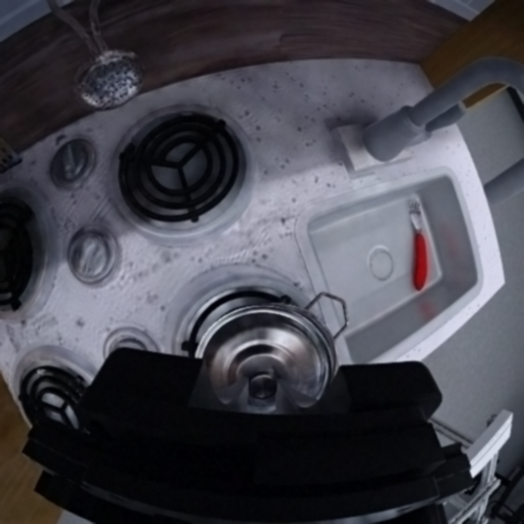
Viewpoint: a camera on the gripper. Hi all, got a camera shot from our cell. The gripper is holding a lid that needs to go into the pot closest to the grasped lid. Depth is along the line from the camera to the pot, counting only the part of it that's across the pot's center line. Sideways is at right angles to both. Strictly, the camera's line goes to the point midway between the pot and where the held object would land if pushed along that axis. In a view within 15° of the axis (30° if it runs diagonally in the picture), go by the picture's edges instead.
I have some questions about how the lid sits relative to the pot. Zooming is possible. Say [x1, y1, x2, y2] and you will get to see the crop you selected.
[130, 220, 380, 470]
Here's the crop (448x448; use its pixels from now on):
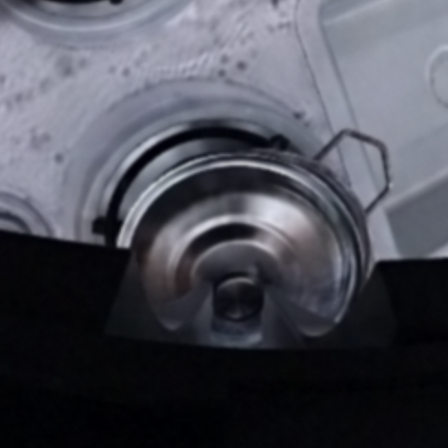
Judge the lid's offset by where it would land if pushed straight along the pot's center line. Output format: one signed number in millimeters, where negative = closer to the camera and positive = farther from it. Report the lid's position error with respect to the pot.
-9
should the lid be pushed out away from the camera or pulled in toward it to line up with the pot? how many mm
pushed out away from the camera, 9 mm
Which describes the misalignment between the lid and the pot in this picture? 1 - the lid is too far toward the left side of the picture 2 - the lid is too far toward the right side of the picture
1
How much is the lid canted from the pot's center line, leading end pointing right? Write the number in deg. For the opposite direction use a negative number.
10
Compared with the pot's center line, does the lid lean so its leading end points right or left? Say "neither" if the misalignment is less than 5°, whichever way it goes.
Right
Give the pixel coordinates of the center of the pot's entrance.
(259, 273)
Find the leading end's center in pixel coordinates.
(238, 274)
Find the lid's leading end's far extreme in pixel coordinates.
(292, 365)
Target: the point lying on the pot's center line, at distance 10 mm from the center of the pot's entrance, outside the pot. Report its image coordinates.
(265, 283)
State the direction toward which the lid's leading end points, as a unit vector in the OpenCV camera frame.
[0.02, 0.03, 1.00]
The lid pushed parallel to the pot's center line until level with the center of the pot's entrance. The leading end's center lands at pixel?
(233, 263)
